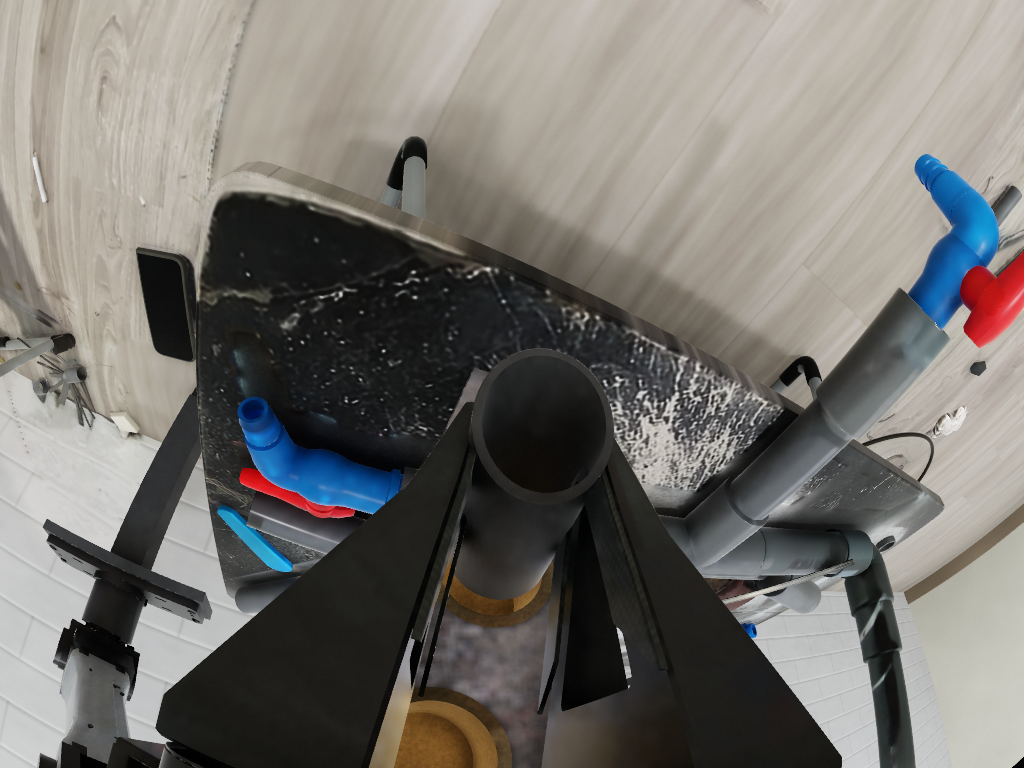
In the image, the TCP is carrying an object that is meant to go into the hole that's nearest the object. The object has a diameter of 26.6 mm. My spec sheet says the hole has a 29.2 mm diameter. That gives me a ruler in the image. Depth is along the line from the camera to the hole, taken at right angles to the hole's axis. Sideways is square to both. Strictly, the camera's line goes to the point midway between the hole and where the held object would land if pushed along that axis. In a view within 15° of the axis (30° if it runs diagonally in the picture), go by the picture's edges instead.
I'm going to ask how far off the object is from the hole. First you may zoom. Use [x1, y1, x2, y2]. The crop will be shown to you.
[320, 390, 650, 720]
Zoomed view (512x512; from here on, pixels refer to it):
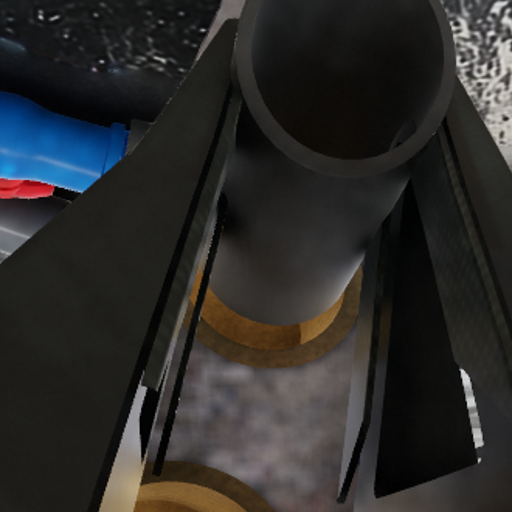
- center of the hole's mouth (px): (265, 271)
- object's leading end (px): (275, 255)
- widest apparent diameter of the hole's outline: 165 px
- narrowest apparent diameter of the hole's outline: 144 px
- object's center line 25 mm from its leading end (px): (303, 179)
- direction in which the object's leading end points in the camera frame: [-0.19, 0.73, 0.66]
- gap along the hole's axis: 3.9 mm
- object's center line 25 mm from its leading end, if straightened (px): (314, 183)
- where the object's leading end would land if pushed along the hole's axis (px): (270, 264)
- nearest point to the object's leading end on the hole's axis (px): (270, 263)

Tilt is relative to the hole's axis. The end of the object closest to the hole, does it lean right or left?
It leans right.

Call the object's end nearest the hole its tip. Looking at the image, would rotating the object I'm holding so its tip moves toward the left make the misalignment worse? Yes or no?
No

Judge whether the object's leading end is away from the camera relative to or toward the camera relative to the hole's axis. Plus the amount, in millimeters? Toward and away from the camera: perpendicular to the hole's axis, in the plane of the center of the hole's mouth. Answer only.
1.8 mm away

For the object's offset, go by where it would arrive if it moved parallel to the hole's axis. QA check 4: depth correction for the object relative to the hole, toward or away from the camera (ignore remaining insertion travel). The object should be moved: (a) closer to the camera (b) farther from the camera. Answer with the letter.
a
